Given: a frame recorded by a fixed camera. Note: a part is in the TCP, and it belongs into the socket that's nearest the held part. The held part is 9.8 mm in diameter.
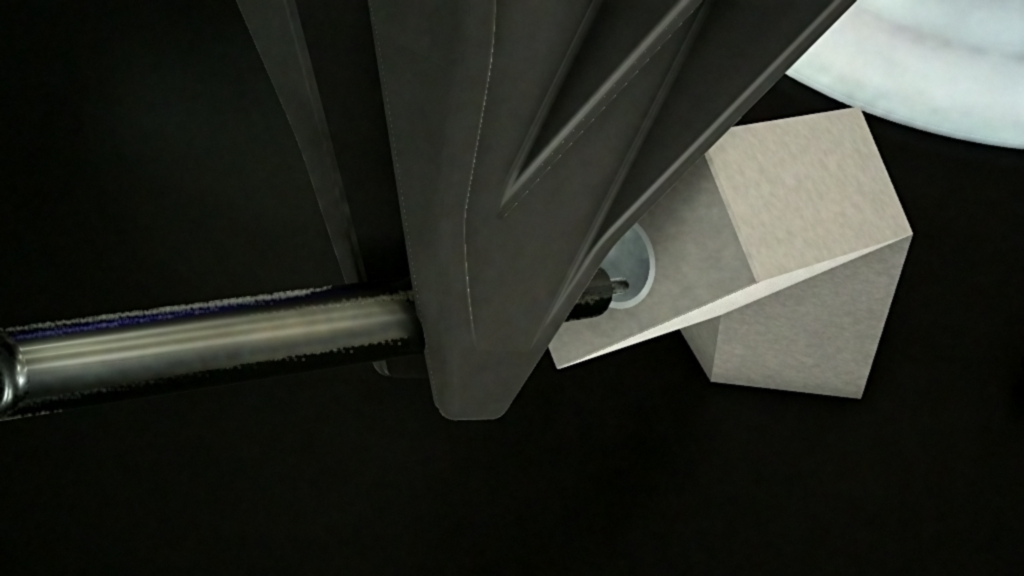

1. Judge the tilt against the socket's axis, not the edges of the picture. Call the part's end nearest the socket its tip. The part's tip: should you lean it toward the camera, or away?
toward
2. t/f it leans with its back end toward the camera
true
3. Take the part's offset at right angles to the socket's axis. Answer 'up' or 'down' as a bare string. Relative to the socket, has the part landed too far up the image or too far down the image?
down
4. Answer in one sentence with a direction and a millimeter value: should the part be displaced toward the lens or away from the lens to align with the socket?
It should be displaced 1.0 mm away from the lens.
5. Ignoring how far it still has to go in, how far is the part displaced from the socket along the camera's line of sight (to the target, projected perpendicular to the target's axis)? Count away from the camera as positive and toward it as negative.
-1.0 mm
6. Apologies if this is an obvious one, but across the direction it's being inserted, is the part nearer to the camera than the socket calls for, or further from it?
nearer
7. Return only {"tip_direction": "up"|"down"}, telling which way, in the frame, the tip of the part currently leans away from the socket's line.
{"tip_direction": "down"}
